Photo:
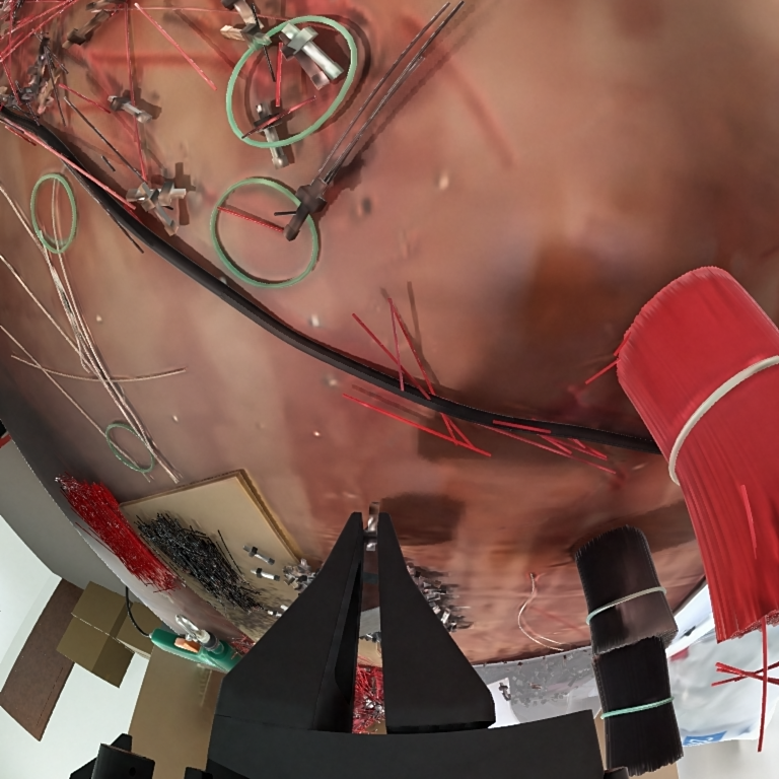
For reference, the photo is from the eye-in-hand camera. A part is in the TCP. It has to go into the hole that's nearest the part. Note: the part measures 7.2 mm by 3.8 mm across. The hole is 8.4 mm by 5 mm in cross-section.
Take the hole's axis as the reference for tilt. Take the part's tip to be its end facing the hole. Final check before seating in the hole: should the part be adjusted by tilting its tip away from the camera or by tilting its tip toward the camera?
It should be adjusted by tilting its tip 18° away from the camera.
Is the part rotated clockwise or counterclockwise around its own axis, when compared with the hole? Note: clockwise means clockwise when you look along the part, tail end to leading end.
Counterclockwise
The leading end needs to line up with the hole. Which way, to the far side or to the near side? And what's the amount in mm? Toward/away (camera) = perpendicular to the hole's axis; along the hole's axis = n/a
Far side, 0.2 mm
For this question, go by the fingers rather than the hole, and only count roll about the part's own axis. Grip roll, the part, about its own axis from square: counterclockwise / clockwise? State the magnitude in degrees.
0 deg
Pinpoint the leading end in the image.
(370, 549)
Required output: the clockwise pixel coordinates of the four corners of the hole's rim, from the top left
(358, 570), (378, 574), (376, 584), (356, 581)
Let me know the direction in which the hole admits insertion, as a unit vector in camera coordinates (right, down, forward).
[-0.10, 0.81, 0.57]
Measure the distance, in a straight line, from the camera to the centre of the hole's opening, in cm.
16.4 cm
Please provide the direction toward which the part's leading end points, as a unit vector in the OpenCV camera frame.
[-0.09, 0.95, 0.29]
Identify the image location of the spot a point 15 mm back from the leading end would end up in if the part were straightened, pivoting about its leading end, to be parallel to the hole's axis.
(373, 526)
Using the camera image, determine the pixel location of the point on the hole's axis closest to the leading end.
(371, 549)
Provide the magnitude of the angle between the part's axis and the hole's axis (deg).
18 deg
